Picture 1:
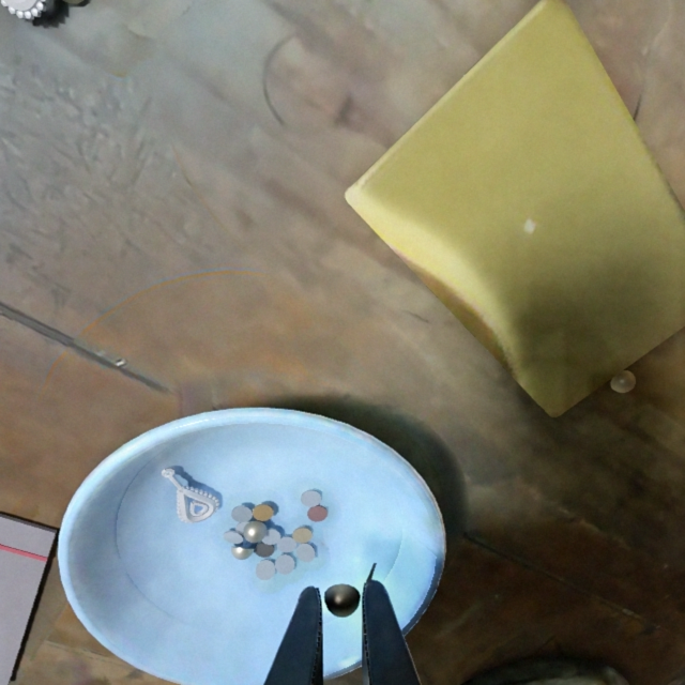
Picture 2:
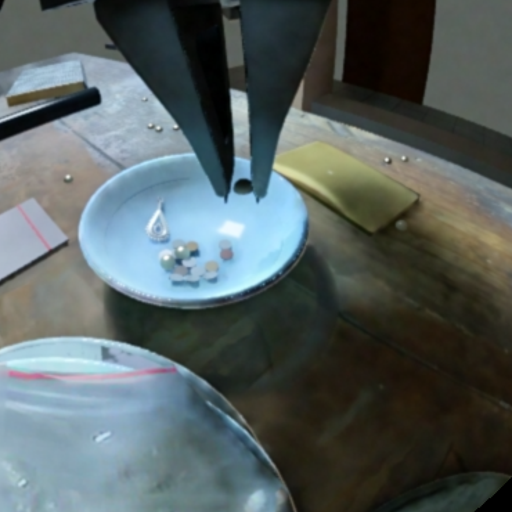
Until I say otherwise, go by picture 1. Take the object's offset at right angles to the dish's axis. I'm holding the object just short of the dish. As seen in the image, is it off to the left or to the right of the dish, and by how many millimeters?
To the right, 18.7 mm
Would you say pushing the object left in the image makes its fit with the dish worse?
No
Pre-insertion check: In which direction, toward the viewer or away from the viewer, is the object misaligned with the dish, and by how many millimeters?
Toward the viewer, 4.7 mm
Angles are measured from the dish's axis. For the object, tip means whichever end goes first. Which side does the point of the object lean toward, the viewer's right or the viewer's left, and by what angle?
The viewer's right, 5°
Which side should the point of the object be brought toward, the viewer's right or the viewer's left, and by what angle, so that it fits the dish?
The viewer's left, 5°
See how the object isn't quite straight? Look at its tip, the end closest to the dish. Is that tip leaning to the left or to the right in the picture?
Right
